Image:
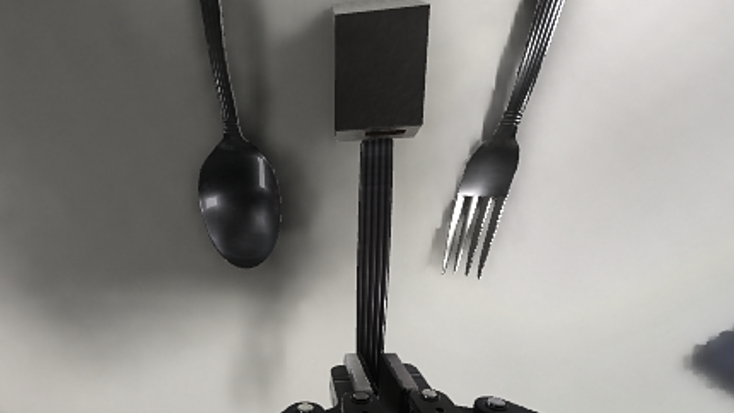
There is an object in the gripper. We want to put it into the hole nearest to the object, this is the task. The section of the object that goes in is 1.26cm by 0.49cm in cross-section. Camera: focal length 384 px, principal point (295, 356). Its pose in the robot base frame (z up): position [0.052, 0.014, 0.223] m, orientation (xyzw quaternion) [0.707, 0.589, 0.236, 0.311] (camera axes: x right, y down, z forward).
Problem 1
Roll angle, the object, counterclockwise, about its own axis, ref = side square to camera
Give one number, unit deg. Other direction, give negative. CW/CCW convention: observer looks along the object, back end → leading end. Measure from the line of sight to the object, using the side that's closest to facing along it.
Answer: 0

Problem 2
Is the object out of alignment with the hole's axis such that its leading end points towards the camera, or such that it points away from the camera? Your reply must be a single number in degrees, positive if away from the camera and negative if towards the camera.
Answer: 0

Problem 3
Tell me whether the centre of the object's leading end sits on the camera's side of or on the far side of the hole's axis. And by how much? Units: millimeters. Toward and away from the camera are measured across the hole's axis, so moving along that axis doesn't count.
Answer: Hard to tell from this view: somewhere between 5.0 mm to the camera's side and 6.0 mm to the far side. I'd look again from closer, or from another side.

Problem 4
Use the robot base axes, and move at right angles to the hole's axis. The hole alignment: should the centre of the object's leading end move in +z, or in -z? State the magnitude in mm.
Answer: Hard to tell from this view: somewhere between 3.0 mm -z and 7.0 mm +z. A closer look or another angle would help.

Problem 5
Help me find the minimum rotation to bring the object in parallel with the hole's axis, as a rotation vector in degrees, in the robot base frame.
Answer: [0, 0, 0]

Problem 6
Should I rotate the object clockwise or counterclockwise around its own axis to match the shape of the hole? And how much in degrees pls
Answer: 3° clockwise

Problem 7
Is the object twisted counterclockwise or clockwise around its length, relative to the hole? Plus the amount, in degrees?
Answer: 3° counterclockwise

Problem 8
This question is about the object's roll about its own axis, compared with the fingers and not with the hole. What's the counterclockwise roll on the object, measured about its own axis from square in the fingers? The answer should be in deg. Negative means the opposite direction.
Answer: 11

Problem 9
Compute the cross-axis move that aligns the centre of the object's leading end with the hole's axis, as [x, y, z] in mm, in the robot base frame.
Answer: [-1.2, 2.6, 2.8]

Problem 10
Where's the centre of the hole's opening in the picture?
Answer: (385, 133)

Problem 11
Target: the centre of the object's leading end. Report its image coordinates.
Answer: (376, 139)

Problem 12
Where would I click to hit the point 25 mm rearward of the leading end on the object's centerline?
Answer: (374, 211)

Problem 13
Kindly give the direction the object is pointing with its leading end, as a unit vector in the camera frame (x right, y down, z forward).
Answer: [-0.02, -0.96, -0.29]

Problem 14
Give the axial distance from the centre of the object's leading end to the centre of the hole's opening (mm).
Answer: 1.3

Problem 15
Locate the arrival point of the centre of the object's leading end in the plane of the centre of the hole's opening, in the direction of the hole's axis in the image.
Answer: (377, 135)

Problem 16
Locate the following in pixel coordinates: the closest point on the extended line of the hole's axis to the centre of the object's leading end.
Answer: (384, 137)

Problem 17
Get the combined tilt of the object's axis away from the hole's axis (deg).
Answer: 0
